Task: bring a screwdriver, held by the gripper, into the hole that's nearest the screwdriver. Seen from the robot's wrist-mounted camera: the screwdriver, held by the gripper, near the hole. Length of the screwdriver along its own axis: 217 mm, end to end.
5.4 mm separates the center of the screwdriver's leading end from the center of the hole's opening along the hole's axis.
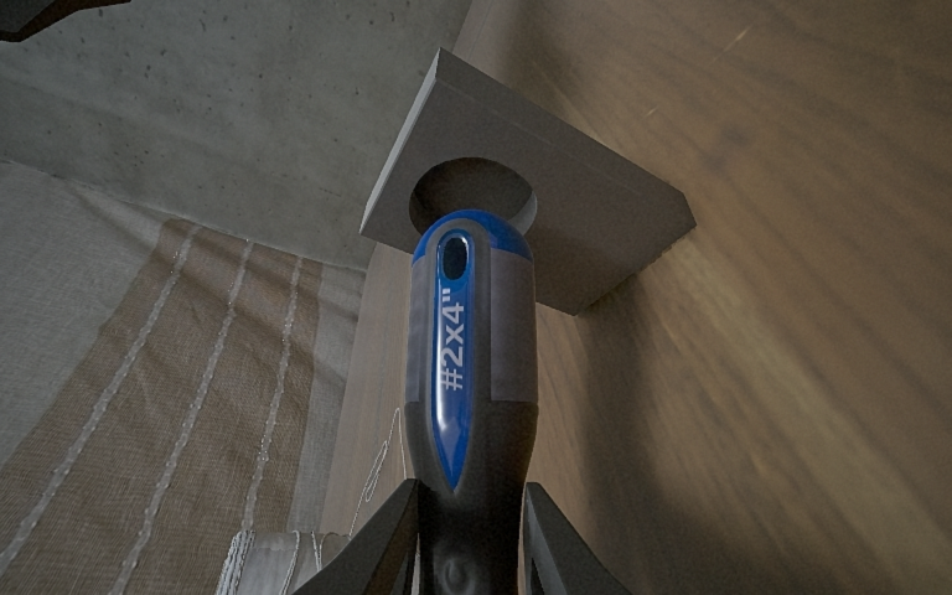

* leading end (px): [473, 219]
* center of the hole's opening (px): [472, 211]
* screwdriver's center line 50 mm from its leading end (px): [470, 395]
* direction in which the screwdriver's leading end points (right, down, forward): [0.01, -0.95, 0.31]
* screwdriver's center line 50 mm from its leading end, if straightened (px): [467, 375]
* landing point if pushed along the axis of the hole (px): [473, 206]
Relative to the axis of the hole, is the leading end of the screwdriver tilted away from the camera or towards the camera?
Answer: towards
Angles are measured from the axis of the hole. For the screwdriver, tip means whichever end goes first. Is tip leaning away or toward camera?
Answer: toward
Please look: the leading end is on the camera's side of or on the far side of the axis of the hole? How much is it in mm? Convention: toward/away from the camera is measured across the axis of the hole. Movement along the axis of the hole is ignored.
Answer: camera's side, 2.0 mm
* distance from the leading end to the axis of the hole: 2.1 mm
